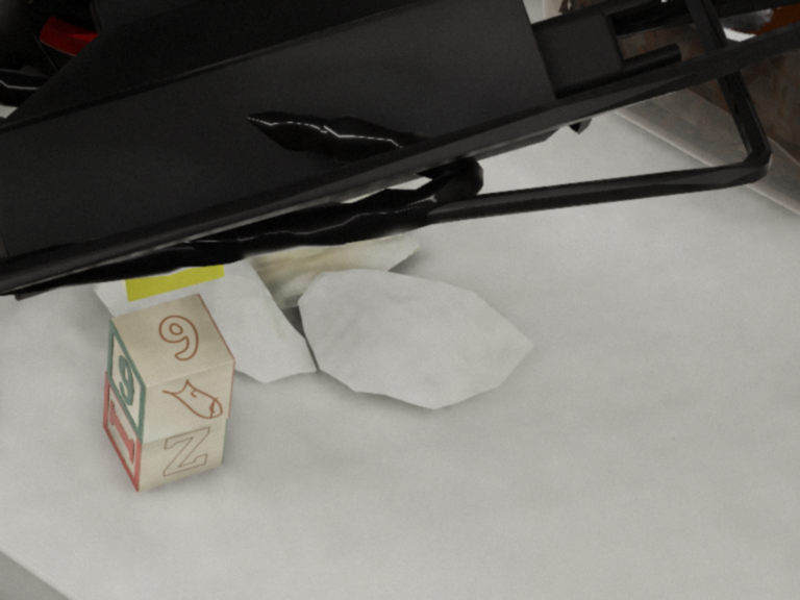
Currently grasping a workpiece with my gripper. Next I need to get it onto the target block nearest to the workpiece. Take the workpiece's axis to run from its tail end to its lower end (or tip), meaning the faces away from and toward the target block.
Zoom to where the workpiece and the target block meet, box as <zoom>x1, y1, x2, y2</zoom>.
<zoom>0, 50, 380, 430</zoom>
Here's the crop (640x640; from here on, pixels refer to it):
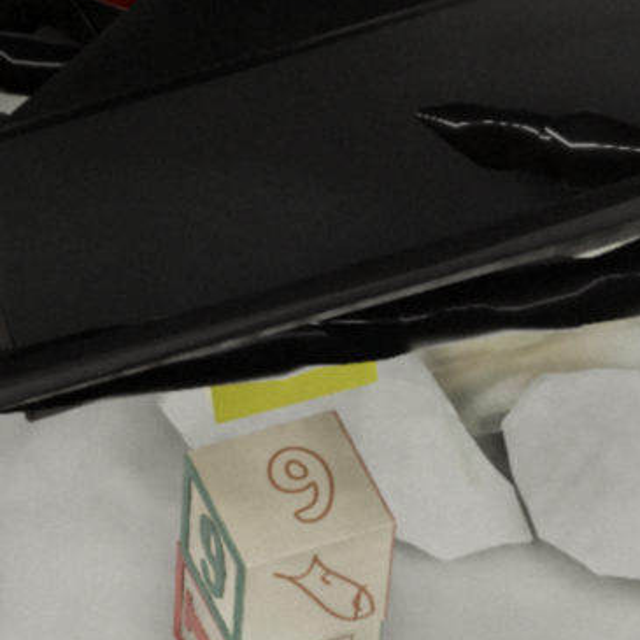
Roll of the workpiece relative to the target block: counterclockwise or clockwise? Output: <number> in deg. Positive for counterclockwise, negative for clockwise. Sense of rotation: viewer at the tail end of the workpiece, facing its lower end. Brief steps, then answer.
Across its lower end, its midline runs from [170, 297] to [330, 255]
Matched to the target block, that would run from [173, 304] to [327, 249]
So it's rolled about 6° clockwise
So: -6
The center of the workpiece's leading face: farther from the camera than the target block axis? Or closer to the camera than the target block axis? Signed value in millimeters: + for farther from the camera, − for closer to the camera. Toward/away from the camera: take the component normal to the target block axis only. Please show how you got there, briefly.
Lower end at [250, 276], target block at [289, 486]
Gap along the axis ≈ 41.3 mm
Pushed straight on, it lands at [241, 423]
Its miss has a component of 59.1 px farther from the camera
Scale that way ≈ 4.12 px/mm
Offset = 59.1 / 4.12 = 14.3 mm
So: 14.3
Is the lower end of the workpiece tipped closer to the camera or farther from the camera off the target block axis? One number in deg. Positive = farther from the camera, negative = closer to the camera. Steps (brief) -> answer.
If it were straight, the workpiece would be seen about 42° from end-on
It's seen about 39° from end-on
Its tail end leans 42 - 39 = 3° closer to the camera, so its lower end points farther from the camera
So: 3
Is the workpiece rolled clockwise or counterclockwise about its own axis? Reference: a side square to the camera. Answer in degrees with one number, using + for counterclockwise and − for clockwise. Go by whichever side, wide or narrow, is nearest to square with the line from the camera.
11
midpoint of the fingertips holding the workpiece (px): [253, 279]
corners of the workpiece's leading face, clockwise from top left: [127, 173], [283, 134], [378, 382], [216, 425]
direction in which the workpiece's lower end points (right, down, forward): [-0.01, 0.60, 0.80]
